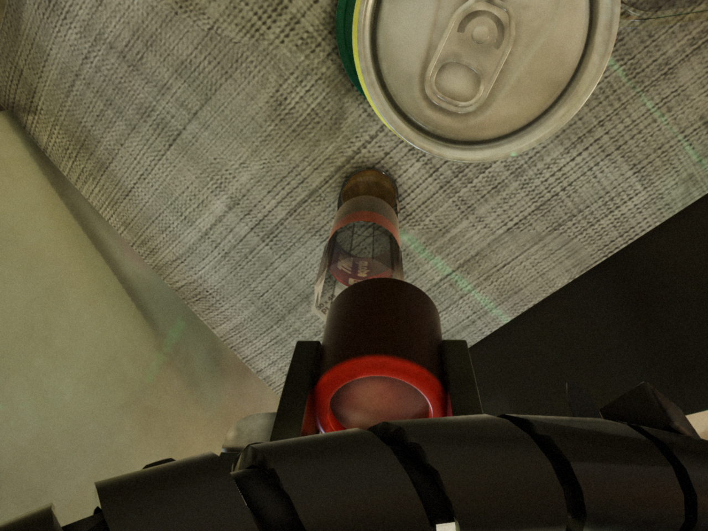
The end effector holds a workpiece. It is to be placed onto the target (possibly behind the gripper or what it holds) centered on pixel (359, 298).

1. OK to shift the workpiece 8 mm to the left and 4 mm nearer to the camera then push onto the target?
No. Tilt the workpiece's rear end 4° nearer to the camera, pivoting on its leading end. Then make that move, and slide it straight on.
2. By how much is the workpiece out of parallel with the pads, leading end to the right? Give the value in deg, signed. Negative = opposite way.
-1
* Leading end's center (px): (382, 326)
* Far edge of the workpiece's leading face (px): (381, 369)
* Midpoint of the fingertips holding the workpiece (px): (383, 363)
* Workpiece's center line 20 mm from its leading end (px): (382, 367)
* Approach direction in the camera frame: [0.05, -0.44, 0.89]
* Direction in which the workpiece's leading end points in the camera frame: [0.06, -0.50, 0.87]
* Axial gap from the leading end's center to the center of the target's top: 12 mm
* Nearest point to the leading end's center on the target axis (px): (358, 316)
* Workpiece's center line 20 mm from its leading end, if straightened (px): (383, 363)
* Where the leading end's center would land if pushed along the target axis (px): (382, 307)
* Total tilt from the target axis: 4°
